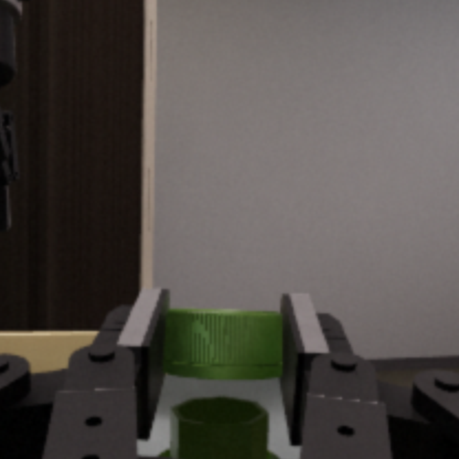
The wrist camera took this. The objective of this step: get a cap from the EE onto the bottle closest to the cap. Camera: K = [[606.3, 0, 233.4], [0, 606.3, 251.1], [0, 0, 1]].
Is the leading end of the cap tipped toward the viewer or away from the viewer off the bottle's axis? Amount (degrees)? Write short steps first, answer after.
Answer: If it were straight, the cap would be seen about 76° from end-on
It's seen about 84° from end-on
Its top leans 84 - 76 = 8° away from the viewer, so its leading end points toward the viewer
Answer: Toward, 8 degrees
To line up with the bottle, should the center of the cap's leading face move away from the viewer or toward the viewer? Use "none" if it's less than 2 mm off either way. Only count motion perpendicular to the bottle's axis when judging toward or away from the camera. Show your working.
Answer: Leading end at (222, 372), bottle at (219, 410)
Gap along the axis ≈ 9.6 mm
Pushed straight on, it lands at (221, 410)
Its miss has a component of 0.2 px toward the viewer
Scale that way ≈ 1.24 px/mm
Offset = 0.2 / 1.24 = 0.2 mm
Answer: none
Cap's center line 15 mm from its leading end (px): (224, 313)
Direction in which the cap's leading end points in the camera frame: [-0.03, 1.00, -0.09]
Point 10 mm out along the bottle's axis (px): (220, 371)
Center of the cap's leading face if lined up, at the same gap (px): (220, 372)
